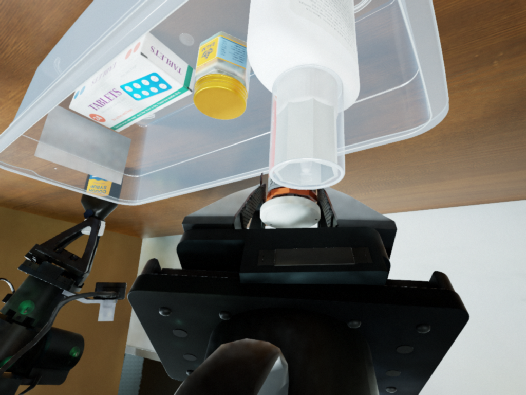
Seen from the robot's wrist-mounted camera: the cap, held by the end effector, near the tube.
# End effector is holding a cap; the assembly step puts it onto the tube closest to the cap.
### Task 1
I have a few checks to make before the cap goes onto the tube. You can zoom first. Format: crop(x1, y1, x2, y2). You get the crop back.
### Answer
crop(230, 160, 330, 260)
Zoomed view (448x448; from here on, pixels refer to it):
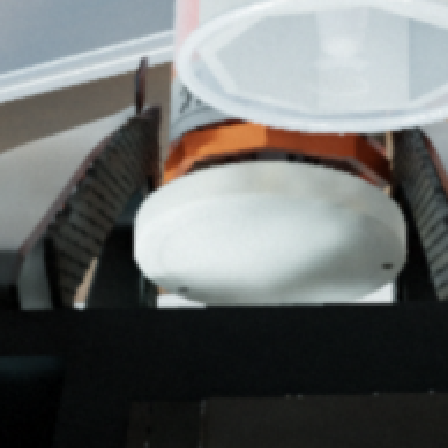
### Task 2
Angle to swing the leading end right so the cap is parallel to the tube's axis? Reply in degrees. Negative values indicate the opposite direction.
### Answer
1
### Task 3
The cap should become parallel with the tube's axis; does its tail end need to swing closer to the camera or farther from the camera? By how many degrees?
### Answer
10° farther
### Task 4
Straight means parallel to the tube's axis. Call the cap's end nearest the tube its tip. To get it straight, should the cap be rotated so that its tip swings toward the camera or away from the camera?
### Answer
Toward the camera
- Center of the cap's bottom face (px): [269, 225]
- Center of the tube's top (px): [275, 185]
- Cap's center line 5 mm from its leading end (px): [269, 261]
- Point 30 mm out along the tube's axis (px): [269, 421]
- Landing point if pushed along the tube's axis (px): [270, 190]
